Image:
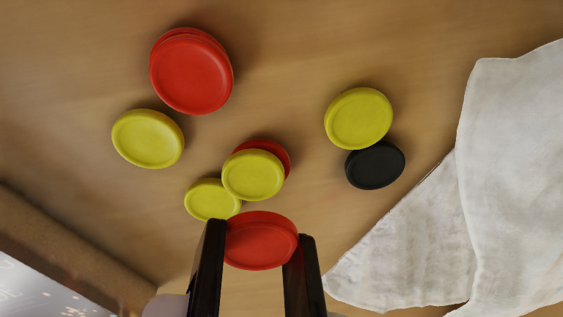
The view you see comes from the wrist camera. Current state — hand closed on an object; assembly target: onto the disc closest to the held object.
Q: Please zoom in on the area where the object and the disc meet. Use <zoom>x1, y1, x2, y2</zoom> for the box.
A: <zoom>170, 80, 350, 260</zoom>
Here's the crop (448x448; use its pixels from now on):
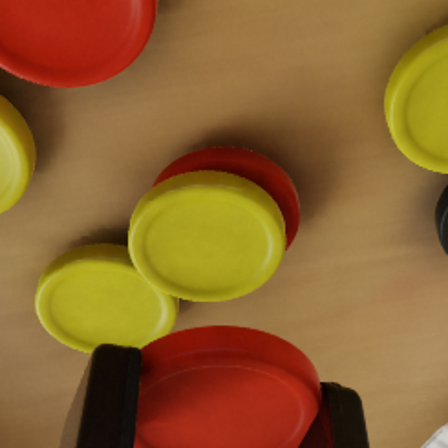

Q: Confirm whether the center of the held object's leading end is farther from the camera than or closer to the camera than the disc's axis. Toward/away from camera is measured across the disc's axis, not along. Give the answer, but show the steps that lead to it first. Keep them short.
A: Leading end at (218,389), disc at (207,248)
Gap along the axis ≈ 38.7 mm
Pushed straight on, it lands at (218,228)
Its miss has a component of 20.8 px closer to the camera
Scale that way ≈ 3.79 px/mm
Offset = 20.8 / 3.79 = 5.5 mm
Answer: closer

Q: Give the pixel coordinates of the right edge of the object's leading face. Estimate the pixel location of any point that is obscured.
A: (319,388)

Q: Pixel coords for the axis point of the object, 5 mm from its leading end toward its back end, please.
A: (218,417)

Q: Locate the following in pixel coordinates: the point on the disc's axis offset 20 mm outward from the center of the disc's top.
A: (206,323)

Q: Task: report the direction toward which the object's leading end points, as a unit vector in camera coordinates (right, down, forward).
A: [-0.07, -0.63, 0.77]

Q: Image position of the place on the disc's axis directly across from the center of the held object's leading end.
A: (204,411)

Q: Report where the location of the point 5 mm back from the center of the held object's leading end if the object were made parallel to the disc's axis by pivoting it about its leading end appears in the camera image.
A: (218,417)
